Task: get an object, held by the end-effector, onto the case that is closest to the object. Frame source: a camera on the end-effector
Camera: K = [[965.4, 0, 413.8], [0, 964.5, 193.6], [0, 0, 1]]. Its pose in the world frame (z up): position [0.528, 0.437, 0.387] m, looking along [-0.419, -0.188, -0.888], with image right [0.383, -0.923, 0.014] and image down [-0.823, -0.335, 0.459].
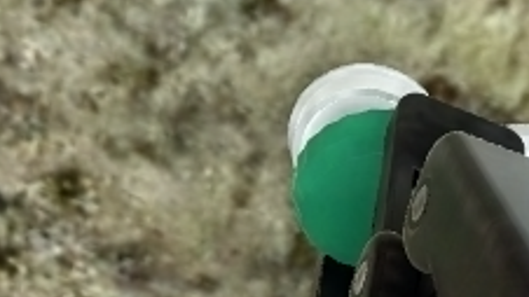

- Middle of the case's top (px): (364, 155)
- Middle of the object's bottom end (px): (387, 177)
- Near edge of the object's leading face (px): (393, 106)
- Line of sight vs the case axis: 25 degrees
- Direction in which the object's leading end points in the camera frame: [-0.04, -0.72, 0.70]
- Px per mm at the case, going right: 5.4
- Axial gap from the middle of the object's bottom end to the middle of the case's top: 15.7 mm
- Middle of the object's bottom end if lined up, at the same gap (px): (361, 194)
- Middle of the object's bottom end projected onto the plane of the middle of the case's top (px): (388, 140)
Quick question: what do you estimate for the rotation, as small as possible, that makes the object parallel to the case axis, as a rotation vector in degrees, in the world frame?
[-9, 16, 0]
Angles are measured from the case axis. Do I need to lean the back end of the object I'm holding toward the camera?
Yes.
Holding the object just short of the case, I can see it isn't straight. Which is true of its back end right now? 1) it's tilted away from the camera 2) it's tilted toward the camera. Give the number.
1
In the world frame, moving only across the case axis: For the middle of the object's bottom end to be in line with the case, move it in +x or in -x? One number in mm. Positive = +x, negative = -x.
-4.6
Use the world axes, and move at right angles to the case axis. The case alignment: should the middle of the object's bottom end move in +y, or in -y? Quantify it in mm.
3.0 mm +y
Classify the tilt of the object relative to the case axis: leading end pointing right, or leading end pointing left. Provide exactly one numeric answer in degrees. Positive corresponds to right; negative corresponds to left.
-3
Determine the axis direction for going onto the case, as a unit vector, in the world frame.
[0.00, 0.00, -1.00]
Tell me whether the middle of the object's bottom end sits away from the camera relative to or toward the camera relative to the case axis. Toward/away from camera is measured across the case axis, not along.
Toward
